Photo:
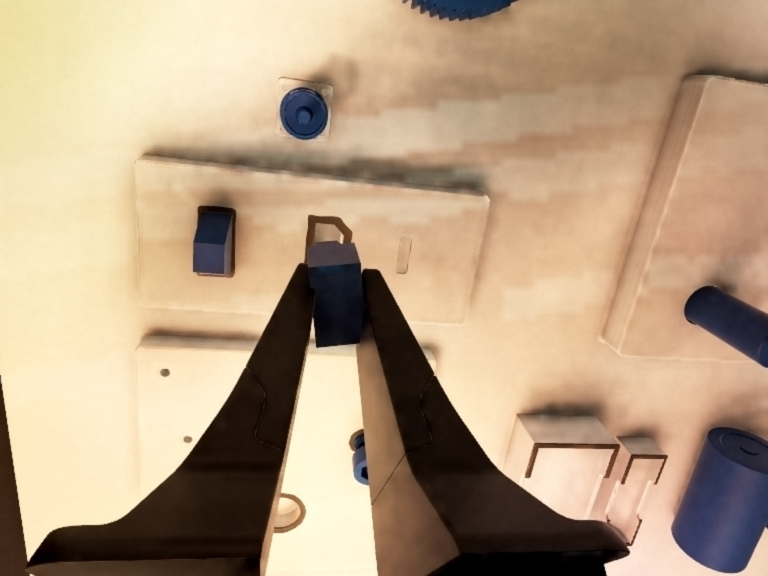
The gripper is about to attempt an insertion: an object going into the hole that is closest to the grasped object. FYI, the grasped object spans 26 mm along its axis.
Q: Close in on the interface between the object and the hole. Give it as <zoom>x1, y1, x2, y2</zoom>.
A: <zoom>250, 170, 450, 370</zoom>
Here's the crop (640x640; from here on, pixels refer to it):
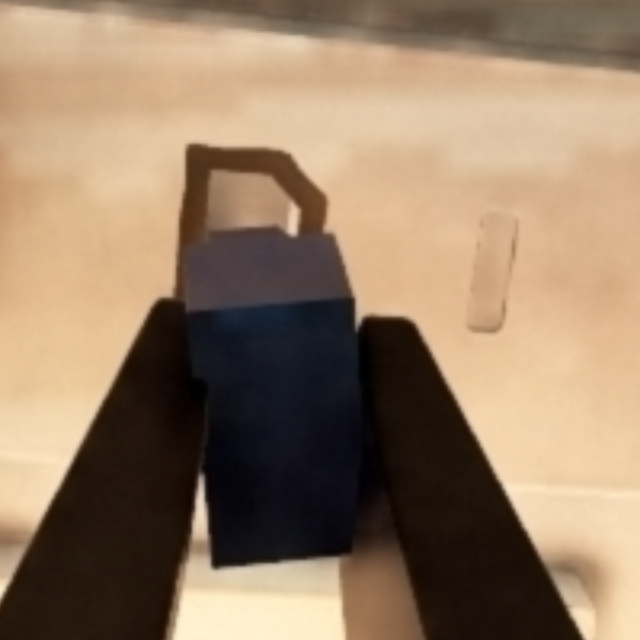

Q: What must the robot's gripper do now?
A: Move the object 5.5 mm further from the camera. Then guide it straight in.
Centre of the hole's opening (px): (249,256)
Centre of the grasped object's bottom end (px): (262,316)
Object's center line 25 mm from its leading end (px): (280,429)
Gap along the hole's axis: 34.4 mm
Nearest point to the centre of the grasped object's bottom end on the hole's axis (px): (267,374)
